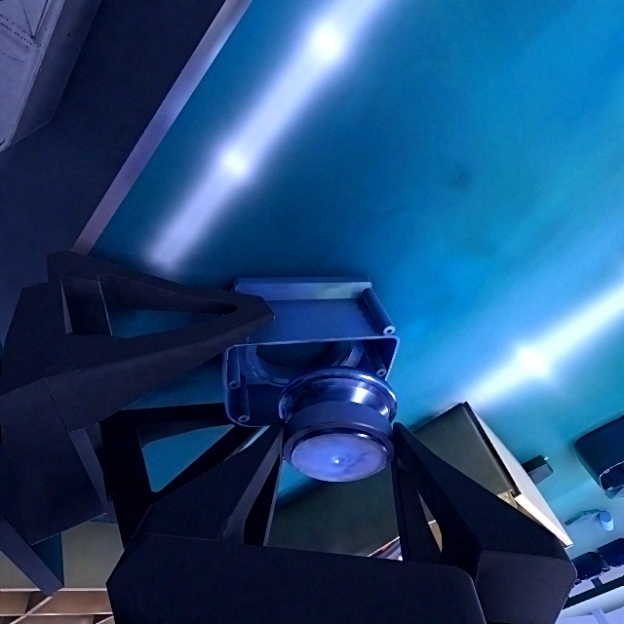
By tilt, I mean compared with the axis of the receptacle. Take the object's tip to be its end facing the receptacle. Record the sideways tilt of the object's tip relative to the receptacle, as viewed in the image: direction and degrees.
Right, 13°
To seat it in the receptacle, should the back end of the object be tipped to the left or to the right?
right
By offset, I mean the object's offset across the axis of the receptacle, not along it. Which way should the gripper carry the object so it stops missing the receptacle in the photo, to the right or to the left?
It should carry it to the left.
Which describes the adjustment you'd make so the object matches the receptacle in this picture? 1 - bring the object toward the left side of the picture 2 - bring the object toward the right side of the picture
1
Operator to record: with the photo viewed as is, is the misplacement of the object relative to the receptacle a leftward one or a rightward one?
Rightward
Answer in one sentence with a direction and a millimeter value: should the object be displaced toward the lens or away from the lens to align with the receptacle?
It should be displaced 1.9 mm toward the lens.
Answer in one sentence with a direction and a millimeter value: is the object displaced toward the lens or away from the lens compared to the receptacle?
It is displaced 1.9 mm away from the lens.
